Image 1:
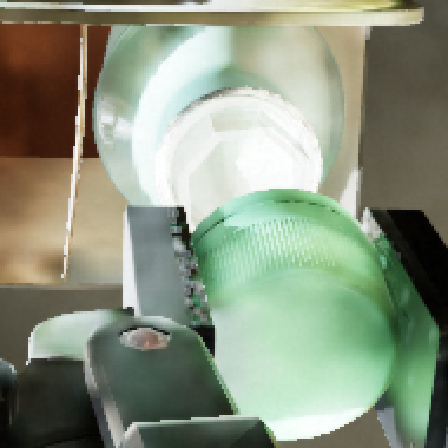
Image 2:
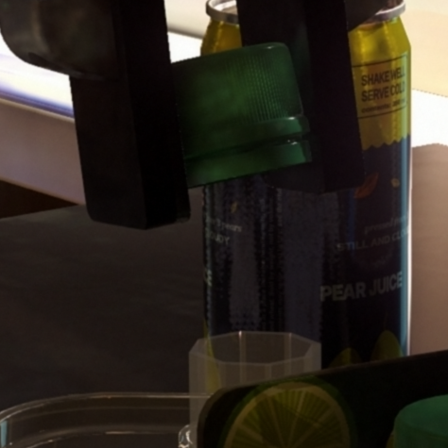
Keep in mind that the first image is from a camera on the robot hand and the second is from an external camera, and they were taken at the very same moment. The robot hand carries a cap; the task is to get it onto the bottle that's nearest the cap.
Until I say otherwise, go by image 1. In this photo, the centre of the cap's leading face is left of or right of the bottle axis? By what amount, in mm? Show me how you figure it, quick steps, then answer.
Leading end at x=273, y=271, bottle at x=246, y=196
Gap along the axis ≈ 26.5 mm
Pushed straight on, it lands at x=255, y=220
Its miss has a component of 10.0 px right
Scale that way ≈ 6.88 px/mm
Offset = 10.0 / 6.88 = 1.5 mm
Final answer: 1.5 mm right

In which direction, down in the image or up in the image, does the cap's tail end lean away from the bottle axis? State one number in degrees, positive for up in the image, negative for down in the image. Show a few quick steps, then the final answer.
Leading end at x=273, y=271
10 mm back along its center line: x=285, y=317
If it were straight, that would be at x=281, y=294
The difference has a component of 23.7 px down in the image
At about 7.92 px/mm, that's 23.7 / 7.92 = 3.0 mm
Its tail end leans asin(3.0 / 10) = 17° that way, so its leading end points up in the image
Final answer: -17

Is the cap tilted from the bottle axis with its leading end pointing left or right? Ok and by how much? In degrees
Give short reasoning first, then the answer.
Leading end at x=273, y=271
10 mm back along its center line: x=285, y=317
If it were straight, that would be at x=281, y=294
The difference has a component of 4.9 px right
At about 8.32 px/mm, that's 4.9 / 8.32 = 0.6 mm
Its tail end leans asin(0.6 / 10) = 3° that way, so its leading end points left
Final answer: 3° left

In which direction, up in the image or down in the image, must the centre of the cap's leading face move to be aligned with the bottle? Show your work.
Leading end at x=273, y=271, bottle at x=246, y=196
Gap along the axis ≈ 26.5 mm
Pushed straight on, it lands at x=255, y=220
Its miss has a component of 24.1 px down in the image
Scale that way ≈ 6.71 px/mm
Offset = 24.1 / 6.71 = 3.6 mm
Final answer: Up
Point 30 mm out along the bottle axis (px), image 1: x=265, y=251
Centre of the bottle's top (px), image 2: x=255, y=348
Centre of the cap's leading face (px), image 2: x=233, y=178
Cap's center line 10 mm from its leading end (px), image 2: x=220, y=115
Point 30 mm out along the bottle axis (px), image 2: x=253, y=159
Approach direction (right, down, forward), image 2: [0.02, 0.97, 0.25]
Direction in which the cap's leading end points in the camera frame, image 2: [0.21, 0.98, 0.01]
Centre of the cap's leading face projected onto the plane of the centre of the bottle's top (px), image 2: x=235, y=344

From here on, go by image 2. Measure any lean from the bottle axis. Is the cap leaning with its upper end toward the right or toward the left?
Its upper end is leaning toward the left.
